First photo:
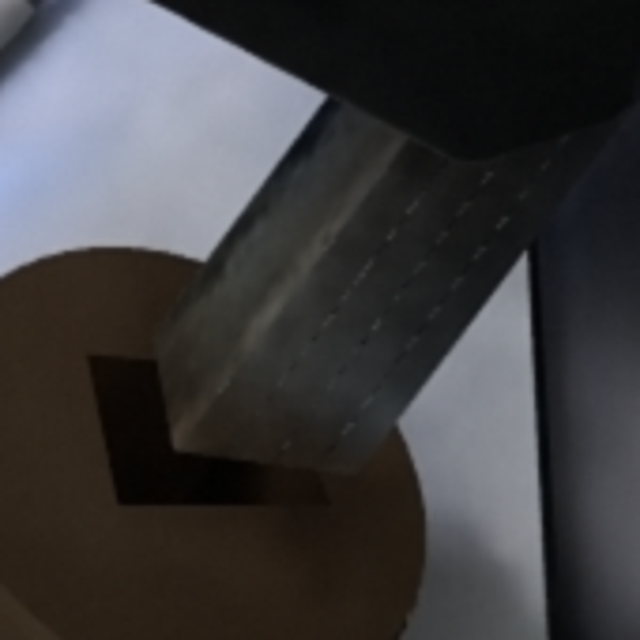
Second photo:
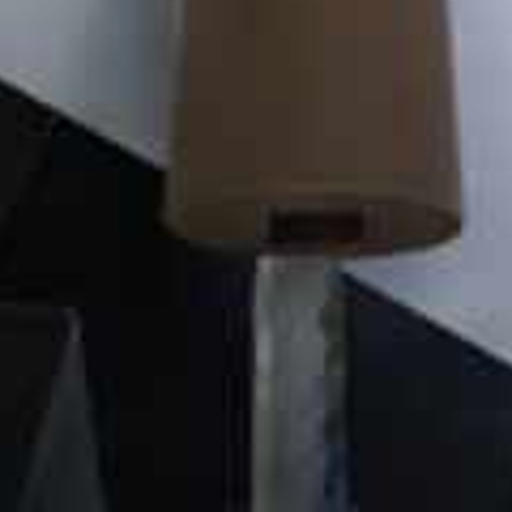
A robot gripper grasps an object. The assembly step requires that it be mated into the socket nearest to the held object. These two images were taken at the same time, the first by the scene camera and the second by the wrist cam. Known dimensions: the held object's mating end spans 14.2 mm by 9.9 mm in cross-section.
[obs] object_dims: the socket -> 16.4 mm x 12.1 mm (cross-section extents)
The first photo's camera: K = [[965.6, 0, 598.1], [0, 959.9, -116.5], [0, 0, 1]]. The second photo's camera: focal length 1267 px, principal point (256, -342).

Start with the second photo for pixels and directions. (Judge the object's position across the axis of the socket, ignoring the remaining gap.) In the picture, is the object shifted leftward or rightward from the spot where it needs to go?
It's shifted leftward.
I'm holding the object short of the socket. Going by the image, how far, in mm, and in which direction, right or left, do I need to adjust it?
2.2 mm, right
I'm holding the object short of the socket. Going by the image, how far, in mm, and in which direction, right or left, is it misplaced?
2.2 mm, left
